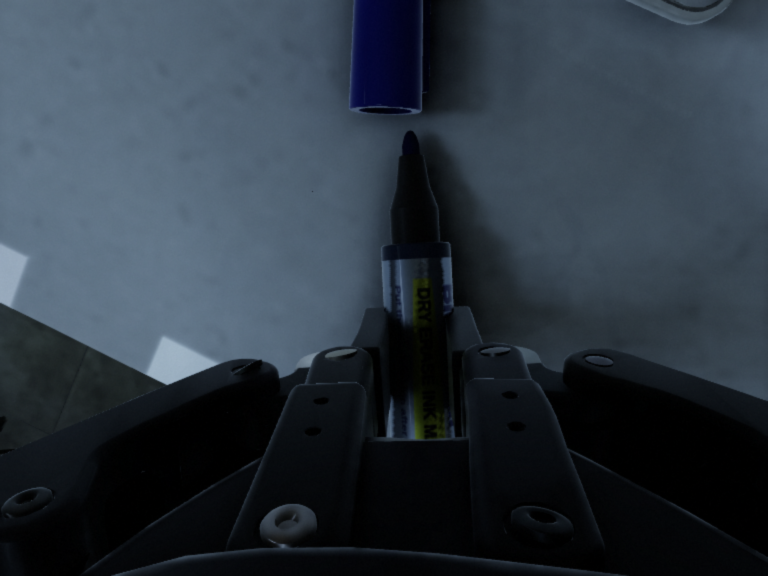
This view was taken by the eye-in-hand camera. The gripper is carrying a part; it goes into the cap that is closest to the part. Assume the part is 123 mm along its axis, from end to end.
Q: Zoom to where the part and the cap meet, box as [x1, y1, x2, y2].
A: [360, 80, 520, 240]
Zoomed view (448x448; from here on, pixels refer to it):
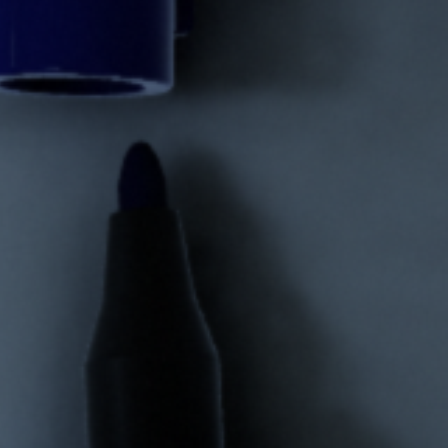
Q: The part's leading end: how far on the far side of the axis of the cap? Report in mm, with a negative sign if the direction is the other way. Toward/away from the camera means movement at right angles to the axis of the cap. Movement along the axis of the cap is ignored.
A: 5.1
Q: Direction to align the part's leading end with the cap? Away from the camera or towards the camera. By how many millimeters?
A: towards, 5.1 mm
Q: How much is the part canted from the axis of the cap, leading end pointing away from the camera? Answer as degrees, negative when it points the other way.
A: 9.7
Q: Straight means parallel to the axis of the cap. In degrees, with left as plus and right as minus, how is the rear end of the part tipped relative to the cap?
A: -4.6°
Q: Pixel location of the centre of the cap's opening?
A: (71, 86)
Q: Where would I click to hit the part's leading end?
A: (139, 141)
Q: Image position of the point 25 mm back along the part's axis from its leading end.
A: (152, 404)
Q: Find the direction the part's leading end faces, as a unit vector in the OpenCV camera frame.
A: [-0.05, -1.00, -0.02]
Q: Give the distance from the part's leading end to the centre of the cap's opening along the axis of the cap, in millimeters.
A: 4.2 mm
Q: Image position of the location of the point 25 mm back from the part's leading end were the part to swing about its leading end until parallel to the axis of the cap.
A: (130, 405)
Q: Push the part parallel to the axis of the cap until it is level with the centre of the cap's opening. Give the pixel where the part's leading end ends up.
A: (141, 94)
